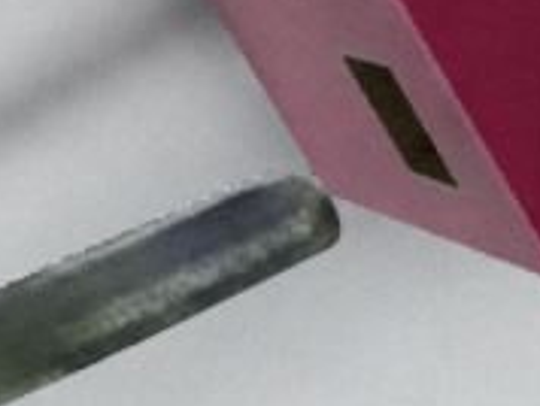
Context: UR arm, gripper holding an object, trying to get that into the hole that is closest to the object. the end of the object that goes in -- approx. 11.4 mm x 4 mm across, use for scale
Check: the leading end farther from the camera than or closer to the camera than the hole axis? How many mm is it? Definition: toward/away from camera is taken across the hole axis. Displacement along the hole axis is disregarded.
4 mm farther

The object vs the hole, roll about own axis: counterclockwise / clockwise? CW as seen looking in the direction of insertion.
Counterclockwise

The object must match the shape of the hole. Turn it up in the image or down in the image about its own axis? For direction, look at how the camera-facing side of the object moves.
Down

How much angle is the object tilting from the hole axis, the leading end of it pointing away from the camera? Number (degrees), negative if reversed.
-0.3

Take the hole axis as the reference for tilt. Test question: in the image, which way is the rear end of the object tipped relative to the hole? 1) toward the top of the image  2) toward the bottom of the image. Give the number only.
1

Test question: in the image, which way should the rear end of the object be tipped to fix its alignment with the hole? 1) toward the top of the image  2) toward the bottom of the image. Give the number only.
2

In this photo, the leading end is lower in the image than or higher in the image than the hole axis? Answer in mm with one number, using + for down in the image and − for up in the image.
2

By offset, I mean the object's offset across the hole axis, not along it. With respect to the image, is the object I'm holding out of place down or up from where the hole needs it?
down

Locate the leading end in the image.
(324, 198)

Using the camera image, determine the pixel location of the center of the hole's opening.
(399, 120)

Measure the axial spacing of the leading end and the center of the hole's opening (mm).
10

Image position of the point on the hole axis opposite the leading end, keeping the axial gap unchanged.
(319, 173)

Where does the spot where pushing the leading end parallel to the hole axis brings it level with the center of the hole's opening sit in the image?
(402, 146)

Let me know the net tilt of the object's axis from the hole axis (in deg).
9.1
